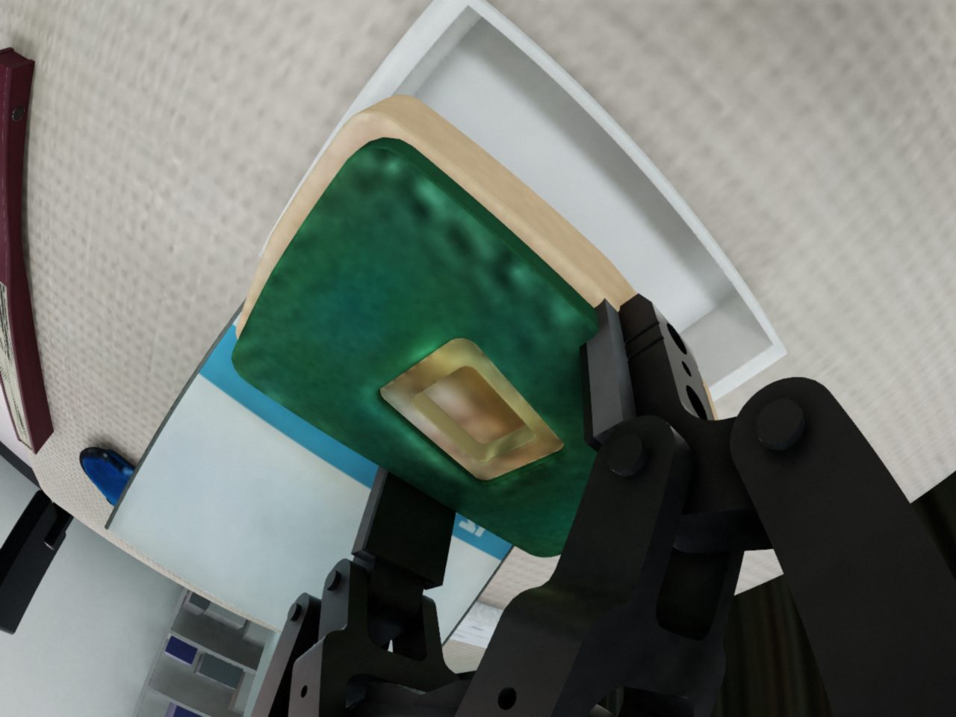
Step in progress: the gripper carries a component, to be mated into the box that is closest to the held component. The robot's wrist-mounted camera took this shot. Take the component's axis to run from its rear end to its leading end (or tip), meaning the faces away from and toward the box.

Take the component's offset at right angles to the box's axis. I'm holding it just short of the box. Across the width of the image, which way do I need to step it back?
To the right.
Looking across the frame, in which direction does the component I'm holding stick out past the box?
To the left.
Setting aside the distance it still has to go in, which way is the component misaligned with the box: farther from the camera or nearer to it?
Farther
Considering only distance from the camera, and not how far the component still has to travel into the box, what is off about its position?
It is too far from the camera
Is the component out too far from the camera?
Yes
